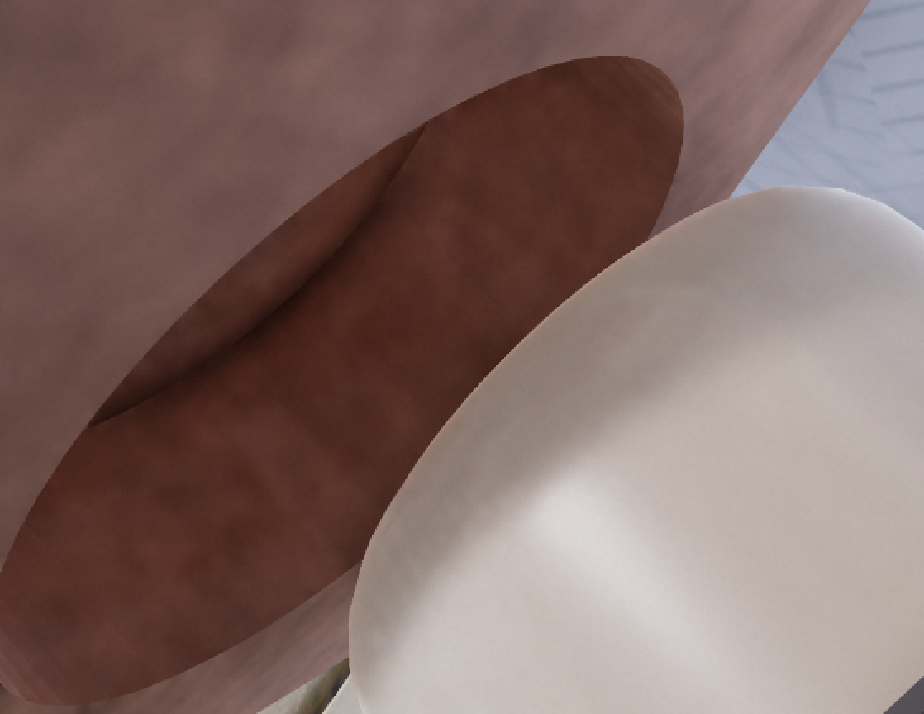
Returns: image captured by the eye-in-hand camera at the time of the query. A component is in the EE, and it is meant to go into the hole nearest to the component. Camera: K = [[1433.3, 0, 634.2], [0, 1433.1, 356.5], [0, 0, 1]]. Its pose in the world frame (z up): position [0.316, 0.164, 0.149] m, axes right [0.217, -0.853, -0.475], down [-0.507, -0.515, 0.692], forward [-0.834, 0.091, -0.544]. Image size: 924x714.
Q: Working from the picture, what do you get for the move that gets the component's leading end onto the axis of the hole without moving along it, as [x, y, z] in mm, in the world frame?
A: [9.8, 5.2, 19.0]

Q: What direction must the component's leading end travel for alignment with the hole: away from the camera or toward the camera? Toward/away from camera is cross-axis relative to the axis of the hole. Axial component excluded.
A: Toward

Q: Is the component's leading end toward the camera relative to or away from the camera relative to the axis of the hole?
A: Away

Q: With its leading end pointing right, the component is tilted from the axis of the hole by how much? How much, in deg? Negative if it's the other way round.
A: 0

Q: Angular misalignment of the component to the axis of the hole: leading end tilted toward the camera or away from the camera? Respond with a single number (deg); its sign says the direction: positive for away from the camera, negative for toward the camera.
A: 1

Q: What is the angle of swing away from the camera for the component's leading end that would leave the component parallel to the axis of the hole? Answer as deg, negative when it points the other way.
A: -1

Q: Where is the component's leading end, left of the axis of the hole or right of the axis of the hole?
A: Right

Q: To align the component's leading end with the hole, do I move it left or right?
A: Left

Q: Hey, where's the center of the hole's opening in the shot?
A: [380, 398]

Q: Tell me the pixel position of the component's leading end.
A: [566, 394]

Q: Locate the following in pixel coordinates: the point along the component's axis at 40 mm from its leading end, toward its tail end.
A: [836, 669]

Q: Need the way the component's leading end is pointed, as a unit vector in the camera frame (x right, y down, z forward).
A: [-0.69, -0.68, 0.25]

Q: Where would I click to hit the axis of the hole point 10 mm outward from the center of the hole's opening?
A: [450, 471]

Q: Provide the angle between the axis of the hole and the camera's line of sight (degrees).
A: 71°

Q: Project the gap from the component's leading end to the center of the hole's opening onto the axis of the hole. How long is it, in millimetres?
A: 8.1 mm

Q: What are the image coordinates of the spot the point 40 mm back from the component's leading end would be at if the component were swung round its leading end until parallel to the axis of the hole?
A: [838, 666]

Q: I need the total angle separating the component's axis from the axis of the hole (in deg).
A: 1°
